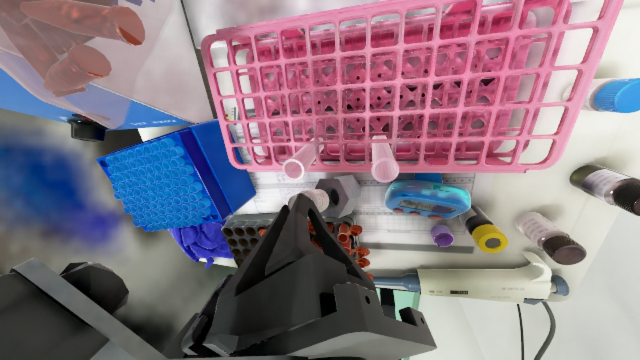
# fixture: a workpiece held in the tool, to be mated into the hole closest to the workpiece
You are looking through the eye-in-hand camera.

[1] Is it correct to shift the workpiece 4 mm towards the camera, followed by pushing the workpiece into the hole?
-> No. Swing the workpiece's back end 5° away from the camera, pivoting on its leading end. Then make that move, and guide it straight in.

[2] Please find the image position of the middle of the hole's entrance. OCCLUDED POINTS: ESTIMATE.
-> (328, 197)

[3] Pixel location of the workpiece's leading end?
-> (319, 200)

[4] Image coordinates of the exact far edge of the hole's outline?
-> (319, 199)

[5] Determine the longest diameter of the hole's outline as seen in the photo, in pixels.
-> 23 px

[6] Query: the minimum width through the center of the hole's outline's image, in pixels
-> 20 px

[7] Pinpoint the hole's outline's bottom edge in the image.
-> (330, 209)

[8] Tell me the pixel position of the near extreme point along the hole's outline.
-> (338, 196)

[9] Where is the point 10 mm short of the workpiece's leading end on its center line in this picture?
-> (314, 201)

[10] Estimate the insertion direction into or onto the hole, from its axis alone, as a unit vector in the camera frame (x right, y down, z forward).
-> [0.52, -0.01, 0.86]

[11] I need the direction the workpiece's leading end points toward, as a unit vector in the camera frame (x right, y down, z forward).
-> [0.45, 0.00, 0.89]

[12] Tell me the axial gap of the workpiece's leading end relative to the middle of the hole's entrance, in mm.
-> 12 mm

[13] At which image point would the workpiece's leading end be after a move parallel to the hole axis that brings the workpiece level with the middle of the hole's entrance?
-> (325, 198)
